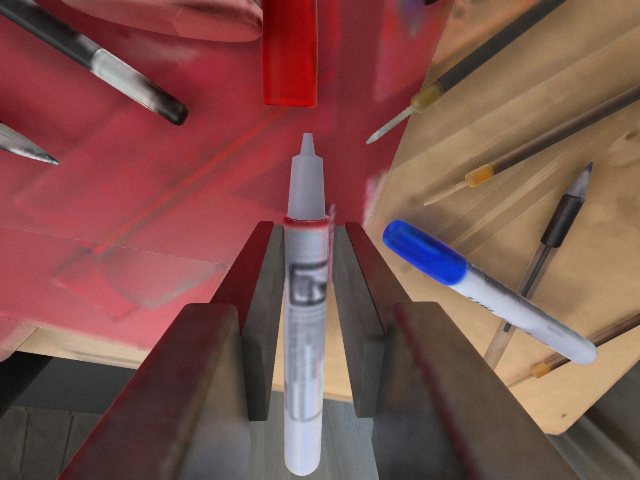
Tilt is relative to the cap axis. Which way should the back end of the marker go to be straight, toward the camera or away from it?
Away from the camera, by 9.4°.

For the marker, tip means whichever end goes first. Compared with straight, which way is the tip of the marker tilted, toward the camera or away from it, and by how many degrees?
Away from the camera, 9.4°

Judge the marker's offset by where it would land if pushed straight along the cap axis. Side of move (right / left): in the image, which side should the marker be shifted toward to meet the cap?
Left
